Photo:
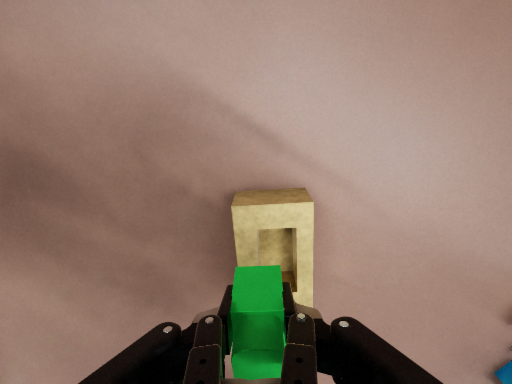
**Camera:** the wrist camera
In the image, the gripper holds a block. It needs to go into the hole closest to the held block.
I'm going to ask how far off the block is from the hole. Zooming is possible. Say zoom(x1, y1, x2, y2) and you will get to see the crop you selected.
zoom(130, 164, 350, 384)
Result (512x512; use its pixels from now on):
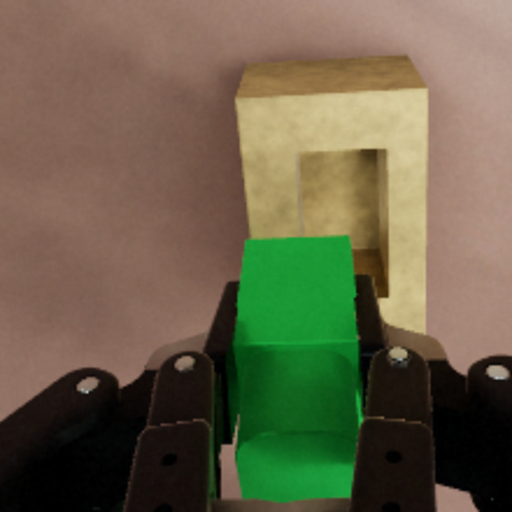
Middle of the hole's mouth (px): [344, 228]
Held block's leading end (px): [303, 313]
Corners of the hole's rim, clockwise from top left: [294, 152], [387, 147], [389, 297], [305, 301]
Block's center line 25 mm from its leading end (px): [303, 386]
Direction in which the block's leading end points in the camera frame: [0.02, -0.40, 0.91]
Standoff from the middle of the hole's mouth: 28.7 mm
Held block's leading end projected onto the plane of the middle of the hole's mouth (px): [303, 255]
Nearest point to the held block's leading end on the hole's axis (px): [350, 283]
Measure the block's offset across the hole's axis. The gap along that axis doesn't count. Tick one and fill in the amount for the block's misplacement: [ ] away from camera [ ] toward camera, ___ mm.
Away from camera, 11.0 mm
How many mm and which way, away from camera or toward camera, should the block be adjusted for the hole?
11.0 mm toward the camera.
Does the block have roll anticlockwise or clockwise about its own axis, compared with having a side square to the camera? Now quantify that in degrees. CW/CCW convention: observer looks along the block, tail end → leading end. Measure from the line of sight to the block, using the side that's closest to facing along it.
3 deg anticlockwise
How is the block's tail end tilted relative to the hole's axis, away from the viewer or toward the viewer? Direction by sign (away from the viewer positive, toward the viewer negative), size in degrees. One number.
5
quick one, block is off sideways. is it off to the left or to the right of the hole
to the left
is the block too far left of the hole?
yes
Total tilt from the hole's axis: 5 deg
